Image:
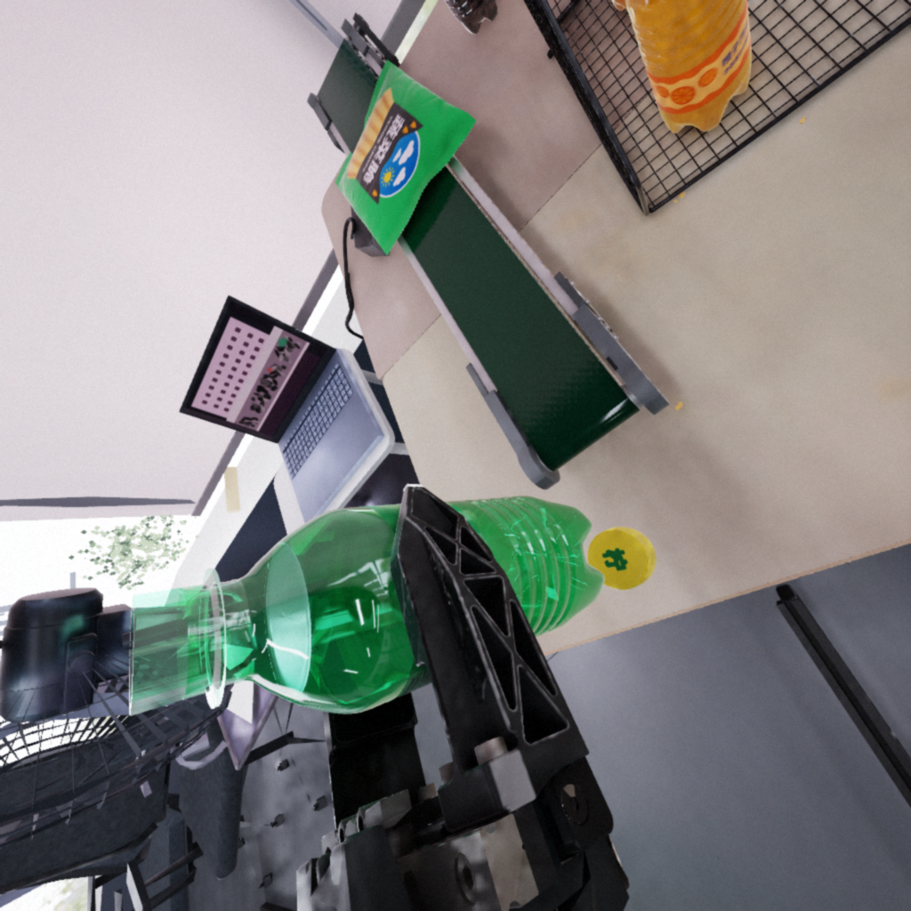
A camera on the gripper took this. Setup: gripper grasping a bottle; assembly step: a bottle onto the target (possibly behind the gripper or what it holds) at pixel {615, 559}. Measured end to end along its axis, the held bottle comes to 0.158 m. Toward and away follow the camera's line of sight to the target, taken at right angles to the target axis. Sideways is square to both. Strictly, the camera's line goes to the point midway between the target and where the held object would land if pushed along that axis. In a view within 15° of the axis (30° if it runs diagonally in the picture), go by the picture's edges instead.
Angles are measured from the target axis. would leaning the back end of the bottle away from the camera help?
no
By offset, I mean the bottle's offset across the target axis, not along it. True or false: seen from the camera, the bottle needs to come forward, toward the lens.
True
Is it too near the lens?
No
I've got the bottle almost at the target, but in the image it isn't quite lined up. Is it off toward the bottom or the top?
top
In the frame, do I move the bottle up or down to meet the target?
down
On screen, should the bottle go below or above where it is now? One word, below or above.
below
